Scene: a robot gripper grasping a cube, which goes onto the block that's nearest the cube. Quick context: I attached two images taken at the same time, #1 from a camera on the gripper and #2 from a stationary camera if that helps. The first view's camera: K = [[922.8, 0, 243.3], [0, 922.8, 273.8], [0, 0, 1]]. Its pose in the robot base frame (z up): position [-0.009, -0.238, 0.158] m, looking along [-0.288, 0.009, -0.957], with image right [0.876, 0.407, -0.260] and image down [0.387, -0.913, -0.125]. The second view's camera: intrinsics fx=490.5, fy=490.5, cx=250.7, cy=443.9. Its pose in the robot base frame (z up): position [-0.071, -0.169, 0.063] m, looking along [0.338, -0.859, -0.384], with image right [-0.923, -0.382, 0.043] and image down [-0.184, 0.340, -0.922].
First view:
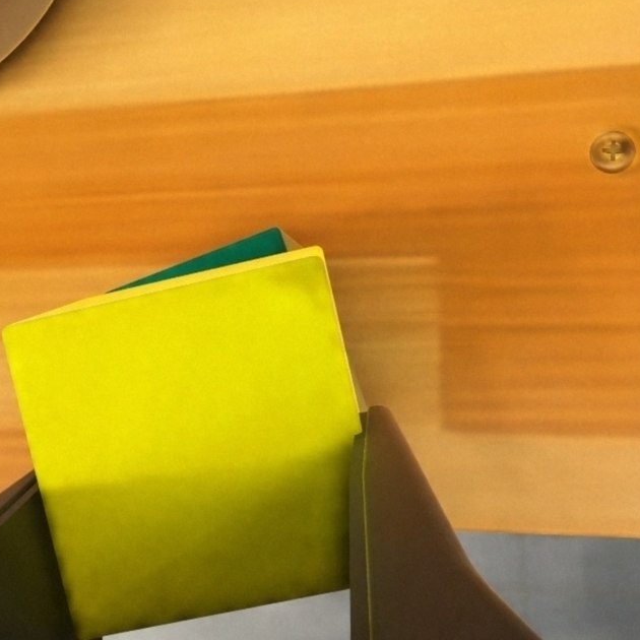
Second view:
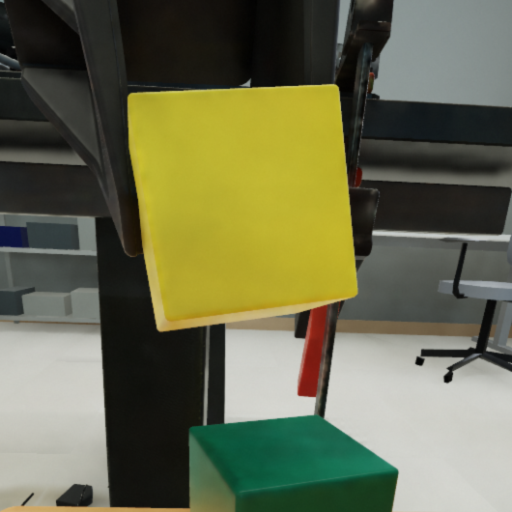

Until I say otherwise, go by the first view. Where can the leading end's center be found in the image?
(228, 392)
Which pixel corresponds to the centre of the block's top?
(216, 351)
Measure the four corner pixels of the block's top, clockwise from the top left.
(99, 290), (278, 223), (343, 418), (153, 479)
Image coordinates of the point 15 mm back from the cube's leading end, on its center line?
(213, 420)
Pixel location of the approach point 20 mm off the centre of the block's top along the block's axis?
(169, 344)
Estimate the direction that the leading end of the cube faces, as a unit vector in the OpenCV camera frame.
[0.08, -0.06, 0.99]
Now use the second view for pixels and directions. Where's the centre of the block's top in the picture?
(286, 445)
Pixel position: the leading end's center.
(245, 316)
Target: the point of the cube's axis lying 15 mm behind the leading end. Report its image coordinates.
(232, 225)
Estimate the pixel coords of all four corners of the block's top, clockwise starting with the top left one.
(187, 424), (320, 413), (402, 470), (235, 492)
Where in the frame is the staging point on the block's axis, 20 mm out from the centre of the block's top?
(294, 334)
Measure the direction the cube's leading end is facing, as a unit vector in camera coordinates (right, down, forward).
[0.14, 0.97, 0.20]
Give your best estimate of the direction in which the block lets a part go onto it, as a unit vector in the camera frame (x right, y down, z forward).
[-0.04, 0.92, 0.38]
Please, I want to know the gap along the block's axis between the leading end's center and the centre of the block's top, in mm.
21.7
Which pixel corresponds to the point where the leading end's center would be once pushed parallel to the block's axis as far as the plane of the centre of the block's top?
(241, 432)
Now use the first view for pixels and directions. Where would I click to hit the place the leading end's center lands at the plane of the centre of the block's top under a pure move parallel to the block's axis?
(270, 392)
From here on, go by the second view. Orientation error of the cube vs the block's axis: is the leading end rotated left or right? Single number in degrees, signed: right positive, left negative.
+11
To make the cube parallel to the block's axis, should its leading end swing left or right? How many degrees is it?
11° left
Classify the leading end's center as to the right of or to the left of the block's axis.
Left
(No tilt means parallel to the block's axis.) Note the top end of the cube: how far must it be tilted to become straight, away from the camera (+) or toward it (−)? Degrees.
-10°
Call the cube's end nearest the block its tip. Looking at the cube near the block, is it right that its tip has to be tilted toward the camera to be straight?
No
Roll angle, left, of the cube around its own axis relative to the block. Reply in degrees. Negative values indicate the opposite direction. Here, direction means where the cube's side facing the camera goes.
+7
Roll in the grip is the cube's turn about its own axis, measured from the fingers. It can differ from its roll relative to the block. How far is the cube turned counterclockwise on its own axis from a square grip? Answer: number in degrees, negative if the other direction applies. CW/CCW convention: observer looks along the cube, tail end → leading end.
+1
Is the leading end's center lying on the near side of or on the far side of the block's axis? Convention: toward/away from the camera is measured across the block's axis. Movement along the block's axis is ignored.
Far side
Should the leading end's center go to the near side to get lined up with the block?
Yes
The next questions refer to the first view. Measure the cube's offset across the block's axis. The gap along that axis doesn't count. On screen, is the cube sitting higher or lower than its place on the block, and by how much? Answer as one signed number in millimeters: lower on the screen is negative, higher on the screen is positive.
-5.2 mm
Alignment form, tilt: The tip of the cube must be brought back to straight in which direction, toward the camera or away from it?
The tip must be brought back 11° toward the camera.
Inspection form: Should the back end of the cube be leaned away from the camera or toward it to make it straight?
The back end should be leaned 11° away from the camera.
